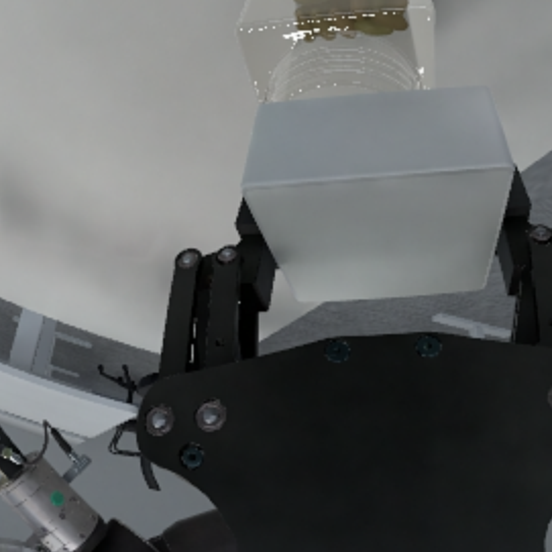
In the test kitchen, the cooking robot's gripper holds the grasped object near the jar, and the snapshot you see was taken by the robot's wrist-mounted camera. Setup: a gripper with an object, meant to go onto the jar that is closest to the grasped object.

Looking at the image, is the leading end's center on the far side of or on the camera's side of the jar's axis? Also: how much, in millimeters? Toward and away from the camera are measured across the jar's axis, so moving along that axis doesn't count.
far side, 7 mm
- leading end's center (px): (380, 171)
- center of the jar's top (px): (342, 147)
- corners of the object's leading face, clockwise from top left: (254, 103), (491, 84), (472, 220), (301, 233)
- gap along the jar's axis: 3 mm
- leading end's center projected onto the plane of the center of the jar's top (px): (380, 162)
